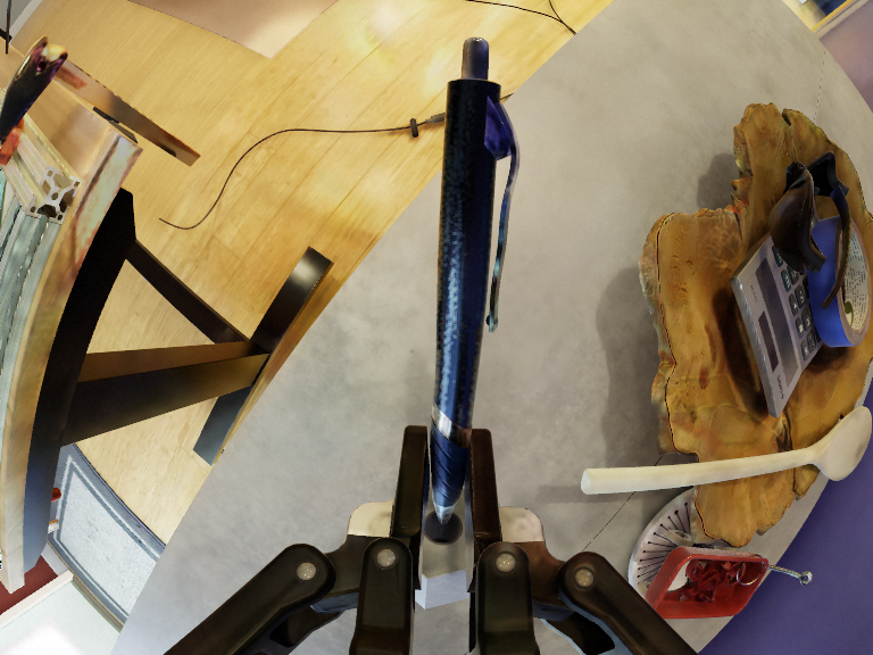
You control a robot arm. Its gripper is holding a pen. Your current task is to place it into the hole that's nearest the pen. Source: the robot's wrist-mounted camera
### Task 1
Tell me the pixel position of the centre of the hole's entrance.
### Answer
[442, 527]
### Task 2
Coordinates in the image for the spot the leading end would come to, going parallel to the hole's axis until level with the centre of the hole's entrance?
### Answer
[443, 523]
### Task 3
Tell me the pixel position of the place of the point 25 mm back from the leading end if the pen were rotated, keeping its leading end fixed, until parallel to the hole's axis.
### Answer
[448, 486]
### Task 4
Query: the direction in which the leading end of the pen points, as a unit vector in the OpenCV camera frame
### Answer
[-0.04, 0.89, 0.45]
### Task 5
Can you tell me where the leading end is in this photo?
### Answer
[443, 521]
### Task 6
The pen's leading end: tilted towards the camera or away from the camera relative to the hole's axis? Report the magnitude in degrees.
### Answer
7 deg towards
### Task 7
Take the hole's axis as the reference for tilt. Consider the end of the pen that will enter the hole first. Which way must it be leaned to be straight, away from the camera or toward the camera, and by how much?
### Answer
Away from the camera, 7°
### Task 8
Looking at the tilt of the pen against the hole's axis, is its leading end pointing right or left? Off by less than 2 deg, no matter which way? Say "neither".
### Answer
neither
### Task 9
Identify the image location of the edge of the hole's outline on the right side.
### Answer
[460, 529]
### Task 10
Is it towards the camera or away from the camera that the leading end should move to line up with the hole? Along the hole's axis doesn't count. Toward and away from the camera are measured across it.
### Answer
Towards
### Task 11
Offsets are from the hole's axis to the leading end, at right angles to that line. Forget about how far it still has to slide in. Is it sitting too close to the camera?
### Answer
No
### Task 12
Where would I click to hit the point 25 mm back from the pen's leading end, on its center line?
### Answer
[447, 478]
